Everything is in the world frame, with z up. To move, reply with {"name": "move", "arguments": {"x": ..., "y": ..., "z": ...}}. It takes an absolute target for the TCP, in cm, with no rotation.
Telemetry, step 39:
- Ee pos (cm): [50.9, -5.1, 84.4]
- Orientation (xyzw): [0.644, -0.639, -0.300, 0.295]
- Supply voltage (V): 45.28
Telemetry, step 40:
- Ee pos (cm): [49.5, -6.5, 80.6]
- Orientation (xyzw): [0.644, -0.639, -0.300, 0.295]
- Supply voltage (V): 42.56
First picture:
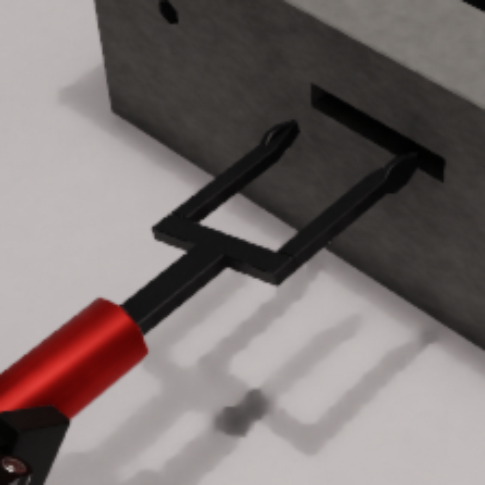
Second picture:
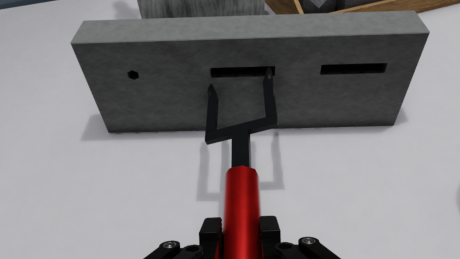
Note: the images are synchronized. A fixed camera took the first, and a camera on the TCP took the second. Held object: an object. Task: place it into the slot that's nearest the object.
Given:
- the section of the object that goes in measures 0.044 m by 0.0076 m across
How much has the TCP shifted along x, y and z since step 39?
[-1.4, -1.4, -3.8]
